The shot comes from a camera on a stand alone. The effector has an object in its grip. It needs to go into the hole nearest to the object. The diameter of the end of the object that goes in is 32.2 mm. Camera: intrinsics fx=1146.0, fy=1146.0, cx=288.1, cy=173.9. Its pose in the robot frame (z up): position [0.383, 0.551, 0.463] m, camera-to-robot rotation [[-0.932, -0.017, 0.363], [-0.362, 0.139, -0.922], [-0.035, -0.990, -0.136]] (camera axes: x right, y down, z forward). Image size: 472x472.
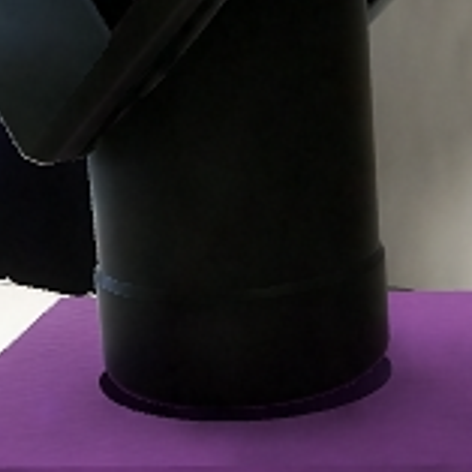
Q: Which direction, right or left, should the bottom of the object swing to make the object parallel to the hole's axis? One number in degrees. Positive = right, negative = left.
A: -2
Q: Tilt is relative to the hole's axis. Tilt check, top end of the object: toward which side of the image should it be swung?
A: Right
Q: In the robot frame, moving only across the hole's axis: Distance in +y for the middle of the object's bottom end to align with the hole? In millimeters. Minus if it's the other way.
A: -0.1
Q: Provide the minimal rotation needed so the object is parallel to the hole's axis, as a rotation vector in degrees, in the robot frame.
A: [3, -1, 0]
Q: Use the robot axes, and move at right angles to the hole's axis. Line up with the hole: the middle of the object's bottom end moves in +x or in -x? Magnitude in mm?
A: +x, 0.3 mm
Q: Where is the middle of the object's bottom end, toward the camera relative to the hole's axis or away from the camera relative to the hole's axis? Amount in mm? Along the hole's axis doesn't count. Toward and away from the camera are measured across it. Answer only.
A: Toward, 0.2 mm
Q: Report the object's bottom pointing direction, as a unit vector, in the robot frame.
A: [-0.01, -0.05, -1.00]
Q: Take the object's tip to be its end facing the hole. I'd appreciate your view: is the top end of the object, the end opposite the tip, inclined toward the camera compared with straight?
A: Yes
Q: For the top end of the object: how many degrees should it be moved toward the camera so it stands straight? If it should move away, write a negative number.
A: -3°
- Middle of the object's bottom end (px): (248, 361)
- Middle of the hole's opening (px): (246, 370)
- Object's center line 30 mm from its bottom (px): (227, 95)
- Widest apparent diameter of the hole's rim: 294 px
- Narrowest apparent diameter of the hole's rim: 90 px
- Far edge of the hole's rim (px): (245, 330)
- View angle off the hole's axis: 73°
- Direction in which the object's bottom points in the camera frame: [0.07, 0.98, 0.18]
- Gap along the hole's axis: 1.0 mm
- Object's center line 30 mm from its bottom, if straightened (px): (237, 93)
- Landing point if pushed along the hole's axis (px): (248, 370)
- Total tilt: 3°
